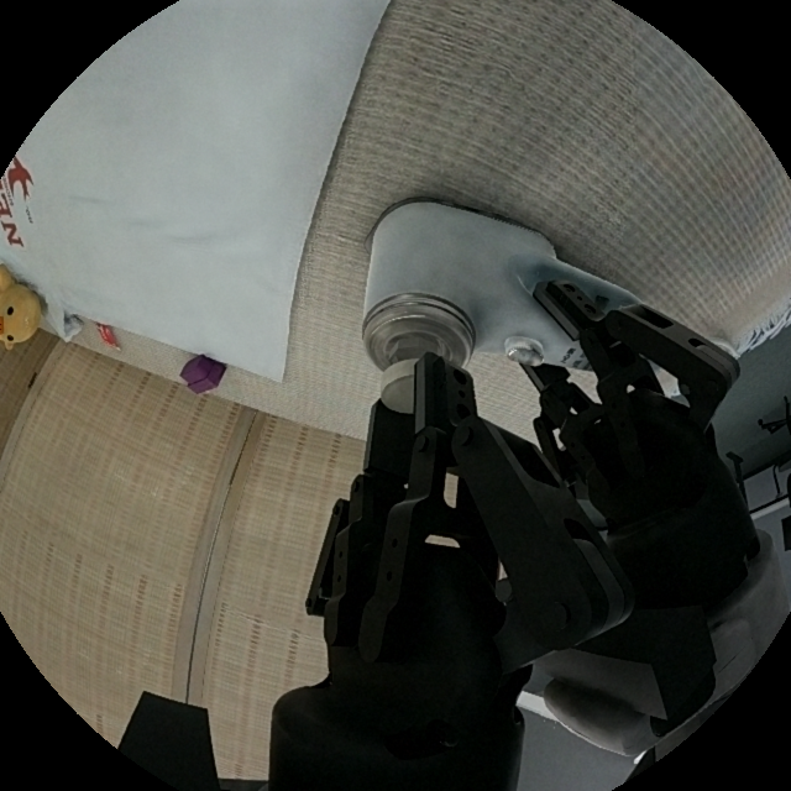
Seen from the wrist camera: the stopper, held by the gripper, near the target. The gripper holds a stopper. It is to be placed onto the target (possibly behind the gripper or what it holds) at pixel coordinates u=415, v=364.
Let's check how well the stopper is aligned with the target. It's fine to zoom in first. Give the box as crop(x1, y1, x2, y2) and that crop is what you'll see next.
crop(360, 300, 490, 430)
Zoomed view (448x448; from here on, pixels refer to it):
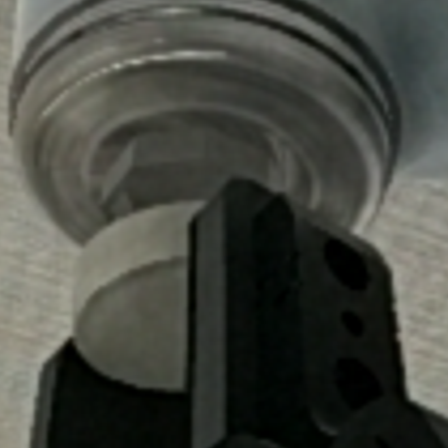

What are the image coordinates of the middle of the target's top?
[192, 220]

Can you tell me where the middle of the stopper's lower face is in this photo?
[185, 278]

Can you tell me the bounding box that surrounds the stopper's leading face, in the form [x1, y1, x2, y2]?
[70, 202, 298, 343]

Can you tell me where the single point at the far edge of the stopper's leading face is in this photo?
[177, 343]

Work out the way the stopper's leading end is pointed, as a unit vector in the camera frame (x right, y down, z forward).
[-0.06, -0.82, 0.57]

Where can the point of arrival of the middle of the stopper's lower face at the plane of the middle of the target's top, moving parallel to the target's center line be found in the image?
[191, 233]

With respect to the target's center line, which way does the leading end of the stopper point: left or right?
Left

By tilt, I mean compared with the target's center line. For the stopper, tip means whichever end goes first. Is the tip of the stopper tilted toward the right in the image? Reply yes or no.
no
